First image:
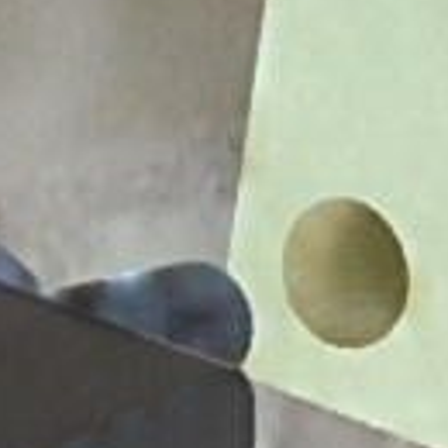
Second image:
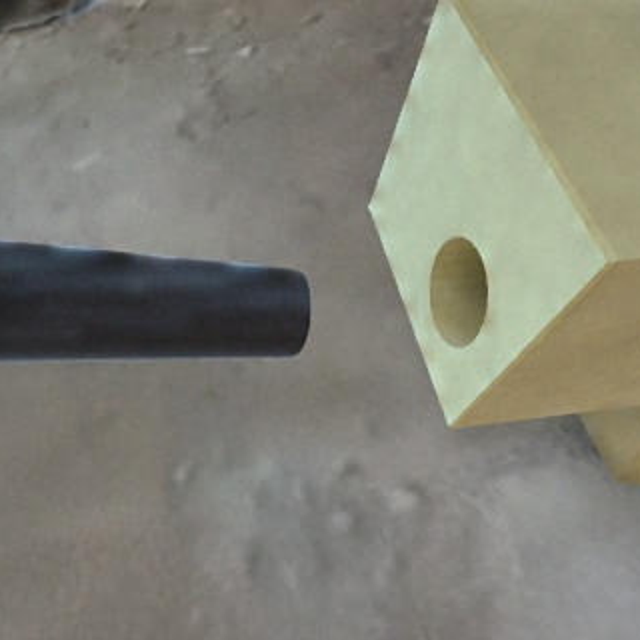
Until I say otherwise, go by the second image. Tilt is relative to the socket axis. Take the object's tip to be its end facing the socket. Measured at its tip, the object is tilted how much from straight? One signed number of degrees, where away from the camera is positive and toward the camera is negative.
+5°
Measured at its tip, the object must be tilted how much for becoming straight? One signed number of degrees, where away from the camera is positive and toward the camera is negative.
-5°
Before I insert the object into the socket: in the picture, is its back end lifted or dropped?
Lifted
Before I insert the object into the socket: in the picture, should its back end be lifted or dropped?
Dropped
